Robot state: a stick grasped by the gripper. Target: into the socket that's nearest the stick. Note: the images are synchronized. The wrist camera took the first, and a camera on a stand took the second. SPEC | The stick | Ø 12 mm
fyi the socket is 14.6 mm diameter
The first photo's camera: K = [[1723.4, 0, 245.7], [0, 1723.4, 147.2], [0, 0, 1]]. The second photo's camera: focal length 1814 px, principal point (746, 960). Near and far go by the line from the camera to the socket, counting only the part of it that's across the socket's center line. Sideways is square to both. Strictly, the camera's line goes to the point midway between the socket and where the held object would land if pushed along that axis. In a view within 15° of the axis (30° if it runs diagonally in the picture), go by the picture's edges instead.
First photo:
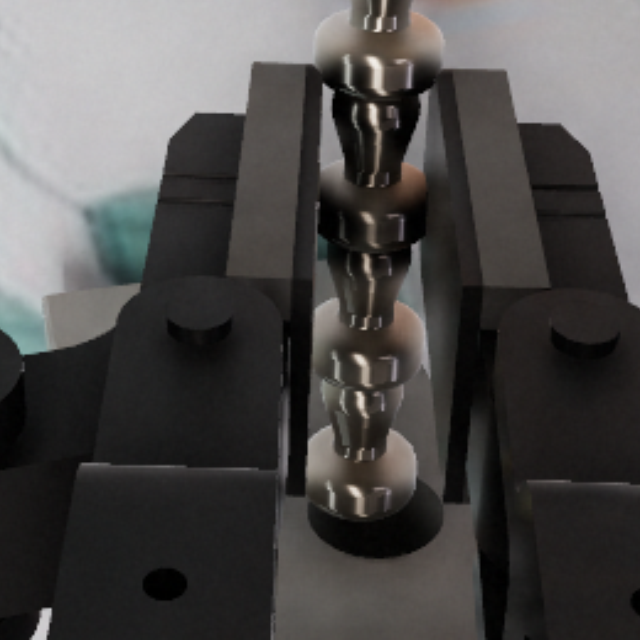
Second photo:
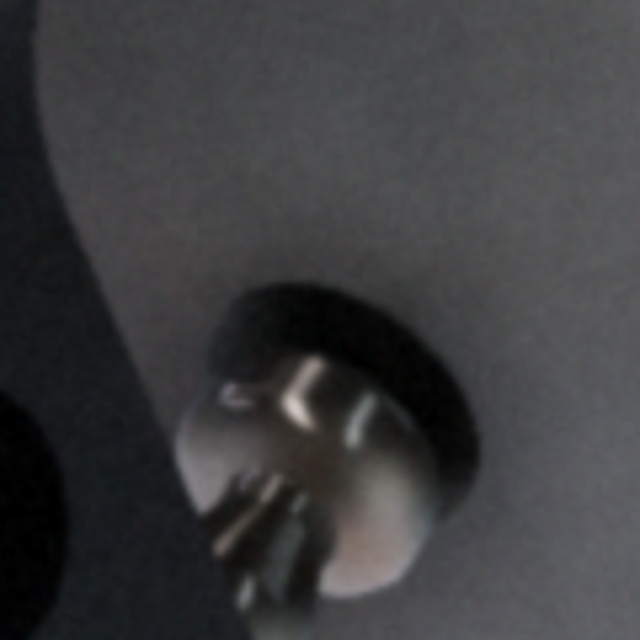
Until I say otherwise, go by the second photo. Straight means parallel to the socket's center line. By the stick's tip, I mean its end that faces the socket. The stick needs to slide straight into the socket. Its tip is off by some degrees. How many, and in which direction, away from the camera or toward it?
3 degrees, toward the camera.
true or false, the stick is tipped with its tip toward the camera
true
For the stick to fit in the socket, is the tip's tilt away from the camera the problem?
No
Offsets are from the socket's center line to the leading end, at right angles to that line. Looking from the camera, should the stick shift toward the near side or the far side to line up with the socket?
Far side
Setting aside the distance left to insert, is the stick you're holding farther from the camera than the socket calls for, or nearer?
Nearer
